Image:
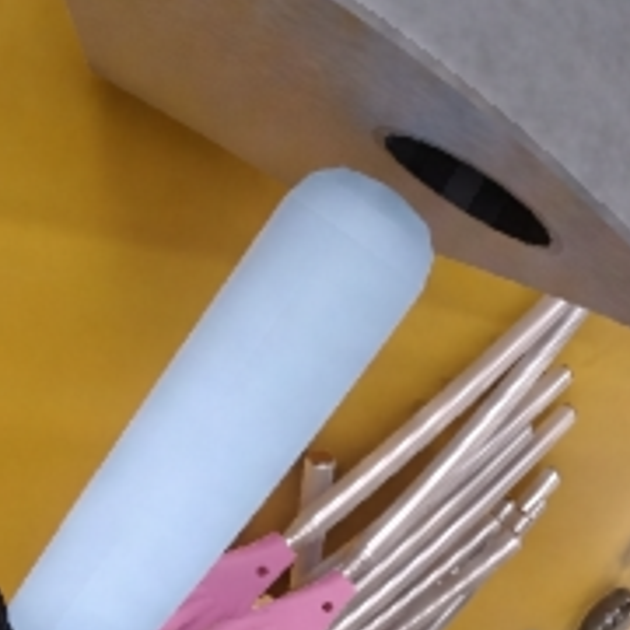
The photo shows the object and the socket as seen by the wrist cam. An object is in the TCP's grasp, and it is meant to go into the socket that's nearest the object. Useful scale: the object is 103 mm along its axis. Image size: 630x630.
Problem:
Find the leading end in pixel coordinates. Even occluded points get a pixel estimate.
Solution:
(390, 191)
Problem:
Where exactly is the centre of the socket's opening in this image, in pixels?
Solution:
(467, 191)
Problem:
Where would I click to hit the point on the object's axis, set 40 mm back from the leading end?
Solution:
(126, 557)
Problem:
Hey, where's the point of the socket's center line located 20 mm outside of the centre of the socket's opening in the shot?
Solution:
(340, 394)
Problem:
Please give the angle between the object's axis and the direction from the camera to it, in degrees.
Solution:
82.4 deg
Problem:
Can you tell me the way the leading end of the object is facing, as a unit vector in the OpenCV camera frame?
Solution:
[0.56, -0.79, -0.24]
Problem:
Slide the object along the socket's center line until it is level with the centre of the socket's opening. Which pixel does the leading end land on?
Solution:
(413, 154)
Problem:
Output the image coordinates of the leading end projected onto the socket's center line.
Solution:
(445, 228)
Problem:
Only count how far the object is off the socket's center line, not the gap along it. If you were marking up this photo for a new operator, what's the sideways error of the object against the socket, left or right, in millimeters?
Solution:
Left, 5.4 mm
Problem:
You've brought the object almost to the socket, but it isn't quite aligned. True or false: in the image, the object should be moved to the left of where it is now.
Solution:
False
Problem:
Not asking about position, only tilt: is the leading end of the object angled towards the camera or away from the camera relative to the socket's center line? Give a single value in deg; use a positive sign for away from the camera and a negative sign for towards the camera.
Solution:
-1.4
